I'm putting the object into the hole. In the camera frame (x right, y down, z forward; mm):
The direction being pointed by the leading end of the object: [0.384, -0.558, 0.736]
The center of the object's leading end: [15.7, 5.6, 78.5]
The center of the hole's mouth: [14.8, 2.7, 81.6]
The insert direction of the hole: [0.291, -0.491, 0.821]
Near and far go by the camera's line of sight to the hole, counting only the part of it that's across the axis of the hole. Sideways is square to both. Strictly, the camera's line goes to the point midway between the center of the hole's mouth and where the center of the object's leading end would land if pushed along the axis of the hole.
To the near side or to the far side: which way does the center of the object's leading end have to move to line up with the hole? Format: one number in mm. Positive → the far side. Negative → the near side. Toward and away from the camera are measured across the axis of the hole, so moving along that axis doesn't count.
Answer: -0.6
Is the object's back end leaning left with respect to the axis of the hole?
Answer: Yes
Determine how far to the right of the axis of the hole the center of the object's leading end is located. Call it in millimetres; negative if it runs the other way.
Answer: +2.2
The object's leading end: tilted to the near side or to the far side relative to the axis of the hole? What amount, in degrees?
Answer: Near side, 6°
